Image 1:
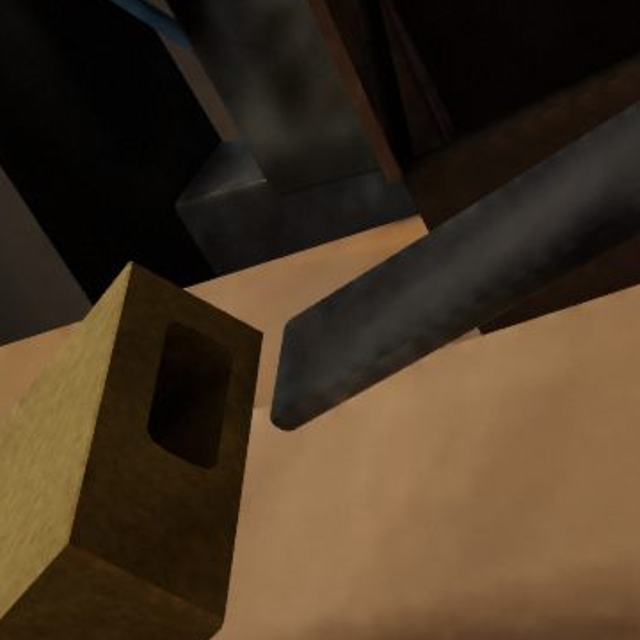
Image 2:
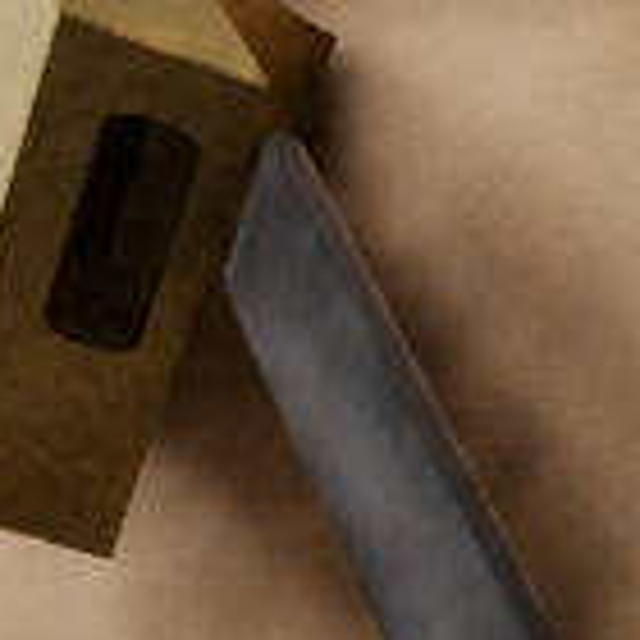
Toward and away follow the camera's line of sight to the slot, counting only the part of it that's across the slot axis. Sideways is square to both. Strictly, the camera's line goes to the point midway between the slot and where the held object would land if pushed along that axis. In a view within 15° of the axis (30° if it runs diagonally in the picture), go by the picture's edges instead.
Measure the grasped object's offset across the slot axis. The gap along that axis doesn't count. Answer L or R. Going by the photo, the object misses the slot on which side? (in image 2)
R

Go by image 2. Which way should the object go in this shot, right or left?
It should go left.

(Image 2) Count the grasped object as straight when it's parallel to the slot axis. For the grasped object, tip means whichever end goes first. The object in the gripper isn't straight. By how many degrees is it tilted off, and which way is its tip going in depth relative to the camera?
13°, tip toward the camera

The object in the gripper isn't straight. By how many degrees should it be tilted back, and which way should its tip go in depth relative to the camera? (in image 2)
13°, tip away from the camera

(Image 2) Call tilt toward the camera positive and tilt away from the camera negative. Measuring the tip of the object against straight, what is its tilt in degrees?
+13°

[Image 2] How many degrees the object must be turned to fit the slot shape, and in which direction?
4° clockwise

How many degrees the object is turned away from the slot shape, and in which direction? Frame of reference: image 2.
4° counterclockwise

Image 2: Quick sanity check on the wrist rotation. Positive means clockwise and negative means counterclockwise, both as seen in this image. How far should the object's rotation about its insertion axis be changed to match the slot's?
4°
